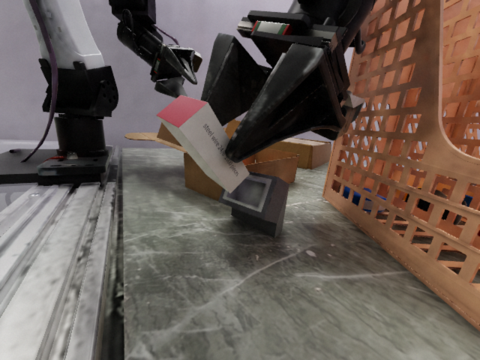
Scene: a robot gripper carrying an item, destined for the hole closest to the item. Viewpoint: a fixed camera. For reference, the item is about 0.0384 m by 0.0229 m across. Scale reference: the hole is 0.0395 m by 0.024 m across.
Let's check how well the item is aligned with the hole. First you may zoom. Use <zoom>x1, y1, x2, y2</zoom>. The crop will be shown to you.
<zoom>110, 60, 290, 240</zoom>
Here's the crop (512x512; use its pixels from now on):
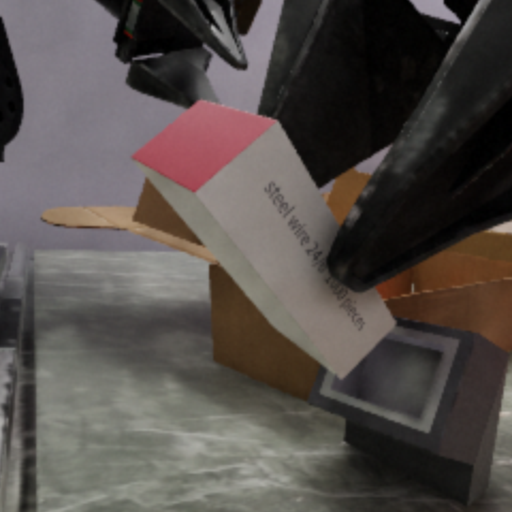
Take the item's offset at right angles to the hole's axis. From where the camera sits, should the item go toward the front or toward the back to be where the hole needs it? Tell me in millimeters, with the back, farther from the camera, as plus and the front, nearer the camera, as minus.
-9.0 mm
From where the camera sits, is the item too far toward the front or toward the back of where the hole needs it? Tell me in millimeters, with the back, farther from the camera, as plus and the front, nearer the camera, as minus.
+9.0 mm
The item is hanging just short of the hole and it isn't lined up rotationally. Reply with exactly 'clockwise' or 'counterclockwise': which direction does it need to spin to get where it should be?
counterclockwise
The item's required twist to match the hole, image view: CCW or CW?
CCW
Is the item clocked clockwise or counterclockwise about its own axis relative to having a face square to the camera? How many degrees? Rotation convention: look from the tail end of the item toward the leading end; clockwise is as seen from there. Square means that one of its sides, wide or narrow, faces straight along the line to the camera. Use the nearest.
14° counterclockwise
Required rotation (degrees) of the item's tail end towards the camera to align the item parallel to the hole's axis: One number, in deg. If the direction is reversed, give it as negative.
-2
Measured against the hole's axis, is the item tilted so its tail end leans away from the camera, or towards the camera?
towards
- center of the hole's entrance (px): (383, 368)
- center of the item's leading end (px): (331, 325)
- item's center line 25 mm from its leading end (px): (292, 270)
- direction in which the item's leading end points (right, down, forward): [0.39, 0.59, 0.71]
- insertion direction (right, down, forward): [0.60, 0.30, 0.74]
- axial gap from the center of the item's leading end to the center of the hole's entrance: 20.6 mm
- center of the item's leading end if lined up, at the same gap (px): (343, 350)
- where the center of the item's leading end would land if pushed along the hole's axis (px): (371, 345)
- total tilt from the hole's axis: 21°
